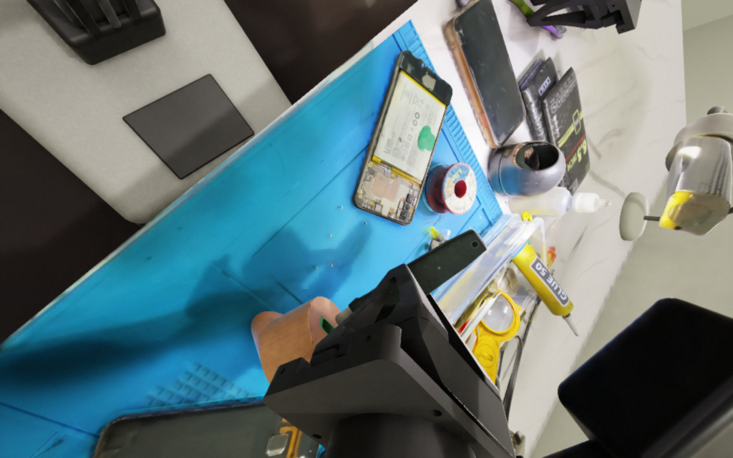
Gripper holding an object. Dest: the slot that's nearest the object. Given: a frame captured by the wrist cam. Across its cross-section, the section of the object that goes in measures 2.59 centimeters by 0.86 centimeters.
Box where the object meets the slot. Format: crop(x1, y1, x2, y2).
crop(260, 210, 450, 400)
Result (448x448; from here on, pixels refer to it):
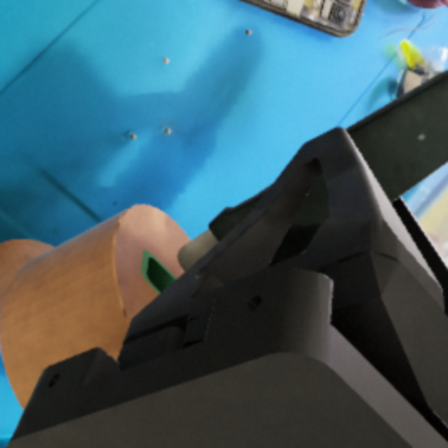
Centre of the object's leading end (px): [191, 280]
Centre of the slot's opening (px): [173, 291]
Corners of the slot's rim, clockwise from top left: [149, 253], [198, 303], [197, 328], [146, 278]
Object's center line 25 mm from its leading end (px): [253, 240]
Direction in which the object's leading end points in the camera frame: [-0.80, 0.57, 0.19]
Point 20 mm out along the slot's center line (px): [227, 264]
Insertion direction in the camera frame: [-0.85, 0.49, 0.21]
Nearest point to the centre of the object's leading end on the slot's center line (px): [181, 287]
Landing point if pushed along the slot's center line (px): [183, 284]

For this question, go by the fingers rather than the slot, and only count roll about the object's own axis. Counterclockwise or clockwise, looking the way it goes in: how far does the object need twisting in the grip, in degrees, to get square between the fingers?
counterclockwise, 16 degrees

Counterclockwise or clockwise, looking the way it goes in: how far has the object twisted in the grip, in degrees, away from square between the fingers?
clockwise, 16 degrees

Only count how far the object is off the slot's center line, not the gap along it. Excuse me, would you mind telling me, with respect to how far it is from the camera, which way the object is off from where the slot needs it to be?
Too far from the camera

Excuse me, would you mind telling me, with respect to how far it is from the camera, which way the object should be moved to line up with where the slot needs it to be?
Nearer the camera

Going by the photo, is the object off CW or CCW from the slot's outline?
It's off 22° CW.

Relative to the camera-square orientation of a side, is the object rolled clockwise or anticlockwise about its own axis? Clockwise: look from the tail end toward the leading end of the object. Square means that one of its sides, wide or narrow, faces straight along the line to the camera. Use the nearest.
Anticlockwise
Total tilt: 6°
